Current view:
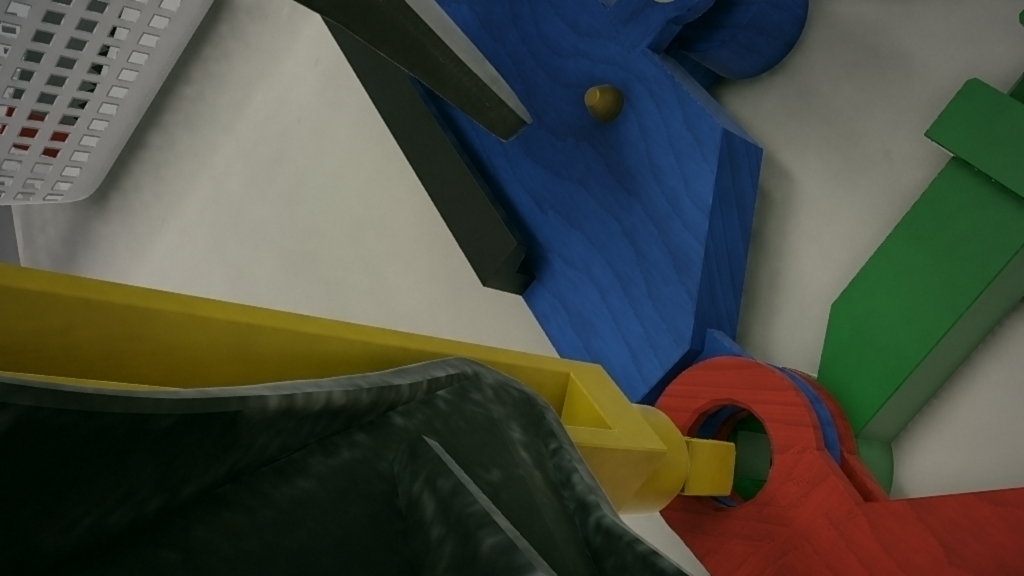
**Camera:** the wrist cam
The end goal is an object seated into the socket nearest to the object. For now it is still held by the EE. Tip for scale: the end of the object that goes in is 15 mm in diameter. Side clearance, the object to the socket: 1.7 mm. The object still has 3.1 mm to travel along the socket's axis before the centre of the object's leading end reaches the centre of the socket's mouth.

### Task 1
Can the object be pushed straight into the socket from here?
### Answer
Not yet. Shift the object 2 mm toward the top of the picture and 2 mm nearer to the camera. Then push it straight in.

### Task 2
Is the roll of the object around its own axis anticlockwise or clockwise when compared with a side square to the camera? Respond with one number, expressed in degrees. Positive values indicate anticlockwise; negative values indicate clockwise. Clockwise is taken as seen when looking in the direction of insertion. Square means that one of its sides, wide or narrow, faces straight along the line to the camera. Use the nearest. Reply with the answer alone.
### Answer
-5
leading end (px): (704, 464)
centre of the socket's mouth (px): (723, 454)
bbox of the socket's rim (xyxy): [679, 401, 771, 508]
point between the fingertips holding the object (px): (375, 436)
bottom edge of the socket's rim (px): (720, 509)
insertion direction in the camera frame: [0.70, 0.18, 0.70]
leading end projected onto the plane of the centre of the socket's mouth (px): (714, 464)
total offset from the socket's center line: 3 mm
